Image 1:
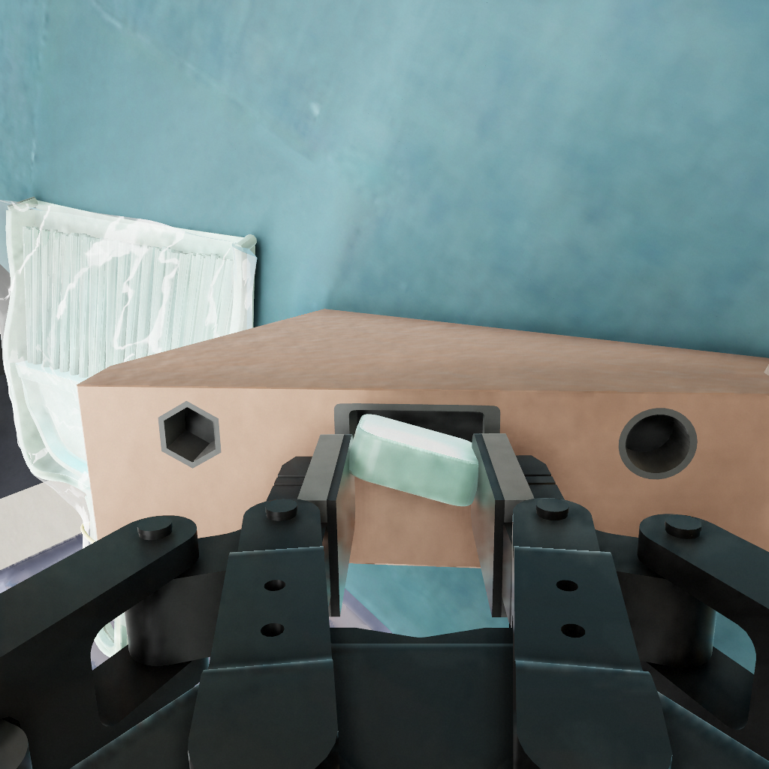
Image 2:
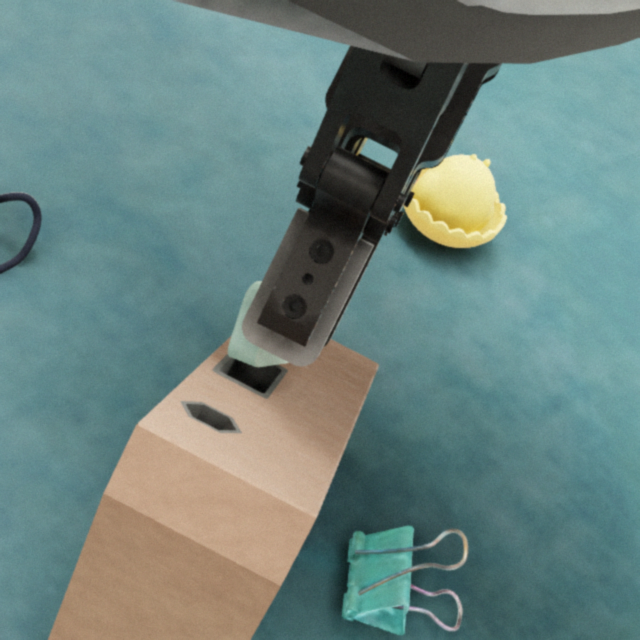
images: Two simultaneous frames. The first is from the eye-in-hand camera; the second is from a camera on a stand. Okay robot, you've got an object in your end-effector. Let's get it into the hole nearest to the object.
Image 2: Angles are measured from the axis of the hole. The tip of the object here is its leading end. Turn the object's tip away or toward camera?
away
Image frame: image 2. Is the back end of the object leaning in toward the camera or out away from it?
away
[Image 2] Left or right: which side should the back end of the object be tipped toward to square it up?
Right
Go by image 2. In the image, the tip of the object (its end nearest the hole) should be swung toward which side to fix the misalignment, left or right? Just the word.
left
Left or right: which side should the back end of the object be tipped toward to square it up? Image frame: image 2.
Right
